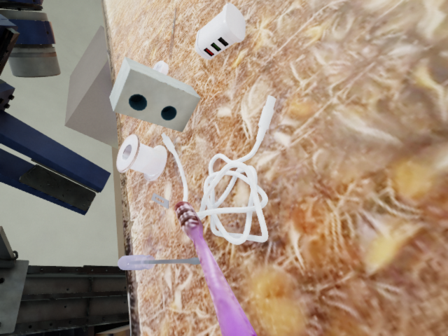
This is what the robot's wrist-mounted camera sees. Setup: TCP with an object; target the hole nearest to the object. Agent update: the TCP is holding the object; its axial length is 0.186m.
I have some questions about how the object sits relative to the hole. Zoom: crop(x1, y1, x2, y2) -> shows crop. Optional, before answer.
crop(30, 70, 270, 310)
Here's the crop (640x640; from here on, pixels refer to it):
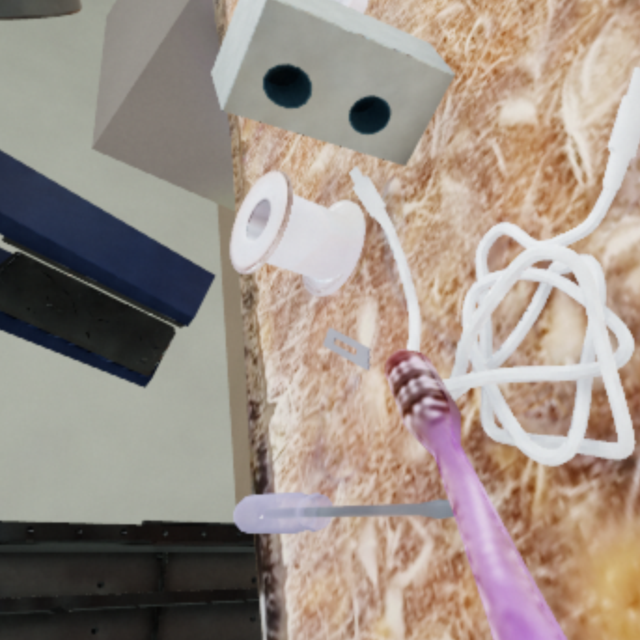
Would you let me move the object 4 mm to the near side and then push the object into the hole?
Not yet. Swing the object's back end 14° to the far side, pivoting on its leading end. Then make that move, and guide it straight in.
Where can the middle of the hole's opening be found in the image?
(287,87)
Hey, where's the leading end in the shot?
(404,359)
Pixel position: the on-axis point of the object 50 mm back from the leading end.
(463,490)
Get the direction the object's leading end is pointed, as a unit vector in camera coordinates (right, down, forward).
[-0.38, -0.43, 0.82]
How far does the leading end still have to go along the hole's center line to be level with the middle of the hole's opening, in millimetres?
155 mm
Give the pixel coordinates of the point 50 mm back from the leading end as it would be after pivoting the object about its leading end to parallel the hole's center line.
(475,521)
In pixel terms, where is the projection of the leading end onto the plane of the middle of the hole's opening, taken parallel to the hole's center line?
(290,95)
